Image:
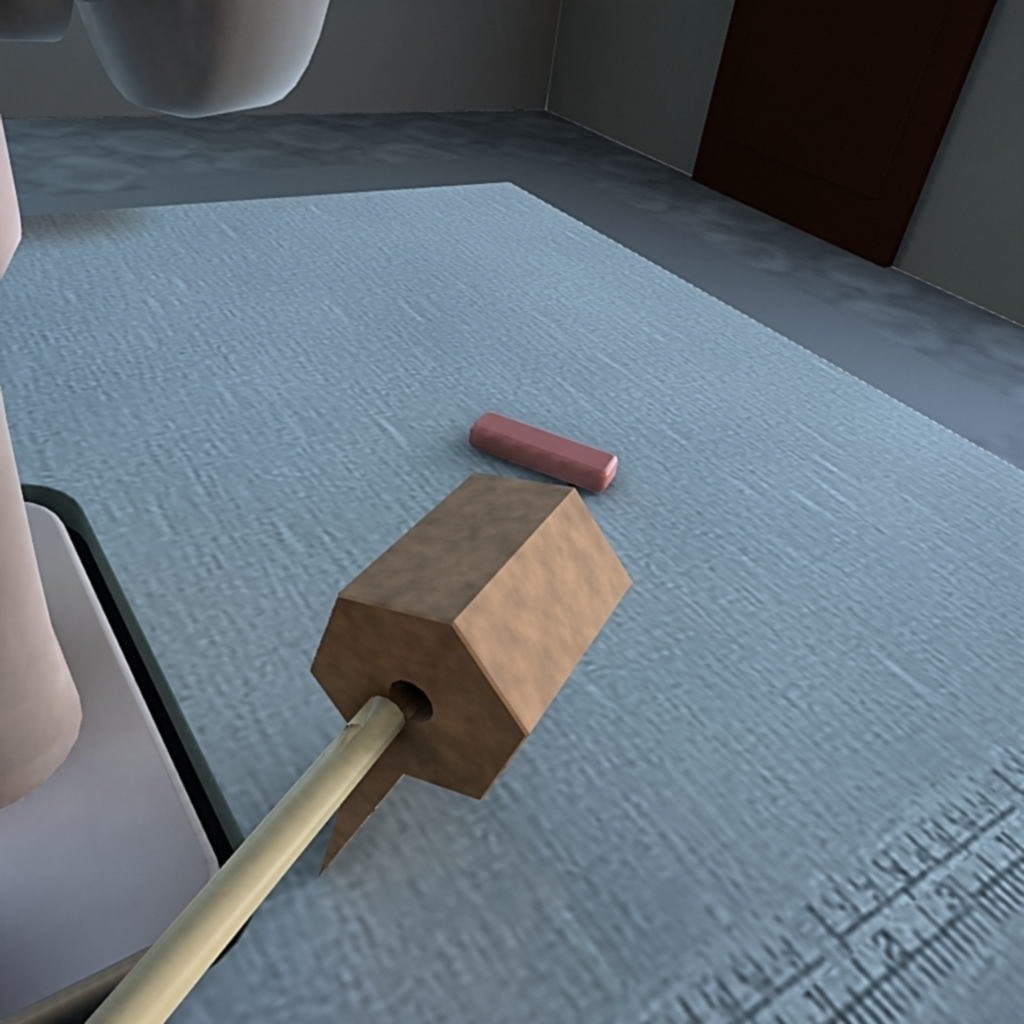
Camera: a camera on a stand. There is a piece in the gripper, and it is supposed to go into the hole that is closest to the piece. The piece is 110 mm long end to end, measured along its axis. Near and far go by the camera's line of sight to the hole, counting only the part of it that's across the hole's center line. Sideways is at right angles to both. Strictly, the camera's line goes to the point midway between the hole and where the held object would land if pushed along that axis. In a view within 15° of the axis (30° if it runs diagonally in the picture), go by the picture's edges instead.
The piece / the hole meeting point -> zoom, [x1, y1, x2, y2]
[220, 630, 450, 860]
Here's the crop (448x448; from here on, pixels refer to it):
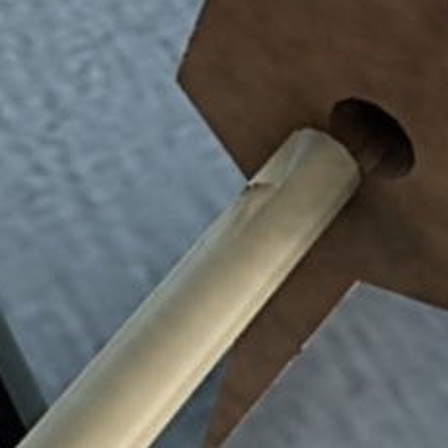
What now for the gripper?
Move the piece 1.8 mm right and 6.5 mm towards the camera. Then slide it straight in.
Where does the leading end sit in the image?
(324, 161)
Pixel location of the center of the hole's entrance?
(371, 139)
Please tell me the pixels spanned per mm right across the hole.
11.5
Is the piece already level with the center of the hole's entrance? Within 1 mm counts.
Yes
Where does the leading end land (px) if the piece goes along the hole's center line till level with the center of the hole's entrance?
(327, 158)
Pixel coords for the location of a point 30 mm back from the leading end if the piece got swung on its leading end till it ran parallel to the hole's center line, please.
(100, 414)
